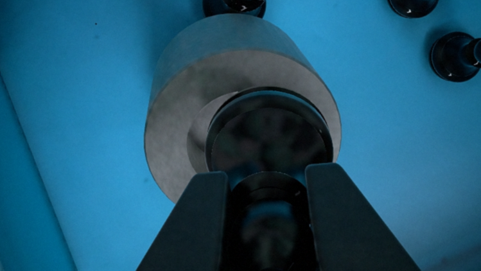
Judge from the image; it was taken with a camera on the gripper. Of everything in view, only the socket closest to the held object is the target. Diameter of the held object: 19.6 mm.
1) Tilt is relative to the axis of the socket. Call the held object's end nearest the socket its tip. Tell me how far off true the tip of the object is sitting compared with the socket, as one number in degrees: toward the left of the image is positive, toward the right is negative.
-7°
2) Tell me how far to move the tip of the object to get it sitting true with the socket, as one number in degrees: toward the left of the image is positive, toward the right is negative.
7°
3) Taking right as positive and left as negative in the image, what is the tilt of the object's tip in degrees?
7°
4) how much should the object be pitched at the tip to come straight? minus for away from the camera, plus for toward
+3°
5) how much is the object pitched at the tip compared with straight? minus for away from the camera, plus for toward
-3°
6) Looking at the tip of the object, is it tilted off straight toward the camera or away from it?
Away
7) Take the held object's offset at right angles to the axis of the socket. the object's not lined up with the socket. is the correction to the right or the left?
to the left
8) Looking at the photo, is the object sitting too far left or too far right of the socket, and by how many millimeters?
Too far right, 4.2 mm
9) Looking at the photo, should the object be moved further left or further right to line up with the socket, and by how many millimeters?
Further left, 4.2 mm
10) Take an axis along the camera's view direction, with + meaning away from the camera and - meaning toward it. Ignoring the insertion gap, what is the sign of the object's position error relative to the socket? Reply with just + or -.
-
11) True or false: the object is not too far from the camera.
True
